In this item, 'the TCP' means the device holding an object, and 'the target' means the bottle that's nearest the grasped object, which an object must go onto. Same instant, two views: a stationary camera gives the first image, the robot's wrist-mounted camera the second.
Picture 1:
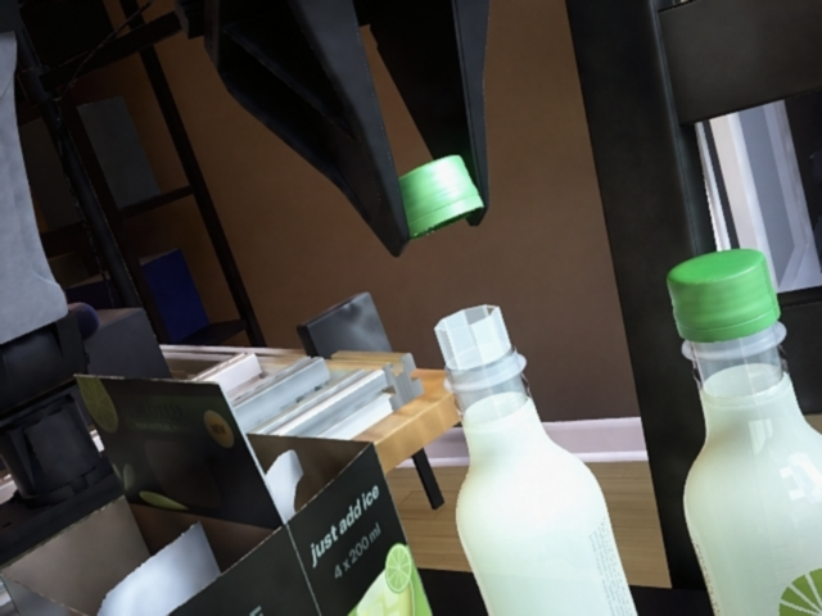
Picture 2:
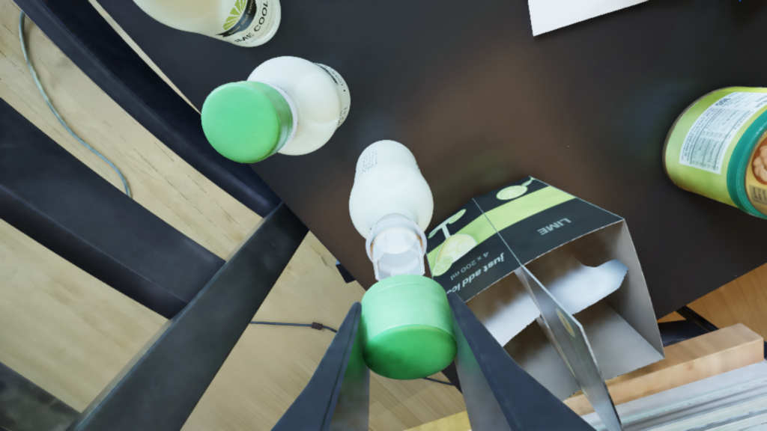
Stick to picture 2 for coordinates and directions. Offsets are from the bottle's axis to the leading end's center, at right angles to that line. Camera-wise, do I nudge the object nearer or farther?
farther
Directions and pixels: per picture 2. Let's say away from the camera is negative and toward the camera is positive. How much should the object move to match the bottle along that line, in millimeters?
-5 mm
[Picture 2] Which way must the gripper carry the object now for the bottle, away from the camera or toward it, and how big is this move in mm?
Away from the camera, 5 mm.
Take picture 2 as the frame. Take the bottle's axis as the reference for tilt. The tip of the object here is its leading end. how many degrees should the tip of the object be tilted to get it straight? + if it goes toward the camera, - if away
-13.6°
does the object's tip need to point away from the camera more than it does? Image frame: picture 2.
yes
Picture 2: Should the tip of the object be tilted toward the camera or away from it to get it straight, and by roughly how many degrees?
Away from the camera, 13.6°
